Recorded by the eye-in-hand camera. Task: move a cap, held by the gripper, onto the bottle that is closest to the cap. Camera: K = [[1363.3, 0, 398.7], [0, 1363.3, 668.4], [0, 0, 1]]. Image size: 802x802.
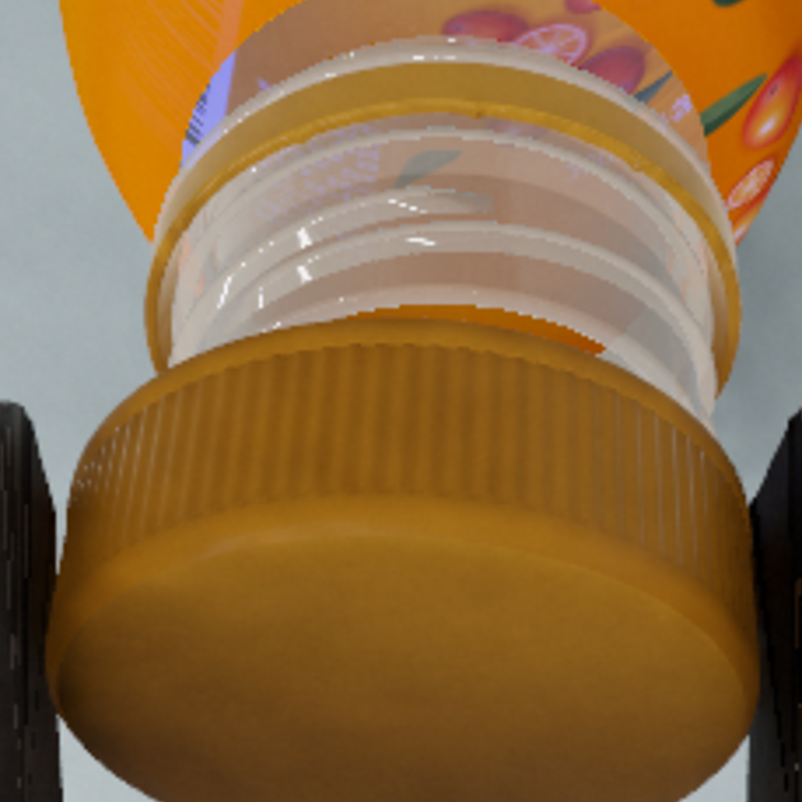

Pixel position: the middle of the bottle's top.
[438, 484]

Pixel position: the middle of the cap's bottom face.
[407, 555]

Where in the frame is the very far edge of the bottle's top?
[433, 626]

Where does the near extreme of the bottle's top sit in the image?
[445, 285]

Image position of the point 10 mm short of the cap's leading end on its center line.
[400, 703]

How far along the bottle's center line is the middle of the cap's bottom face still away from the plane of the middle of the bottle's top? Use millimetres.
7 mm

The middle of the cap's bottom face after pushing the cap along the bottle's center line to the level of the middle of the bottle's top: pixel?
[410, 462]

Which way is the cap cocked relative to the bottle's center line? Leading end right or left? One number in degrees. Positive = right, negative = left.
1

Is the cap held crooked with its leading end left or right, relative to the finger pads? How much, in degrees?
right, 1°

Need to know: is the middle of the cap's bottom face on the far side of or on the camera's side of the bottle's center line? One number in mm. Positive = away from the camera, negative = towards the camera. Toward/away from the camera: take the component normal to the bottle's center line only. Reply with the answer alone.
-2

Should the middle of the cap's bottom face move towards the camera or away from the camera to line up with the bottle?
away

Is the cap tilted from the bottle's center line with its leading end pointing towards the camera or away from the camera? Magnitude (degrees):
towards, 1°
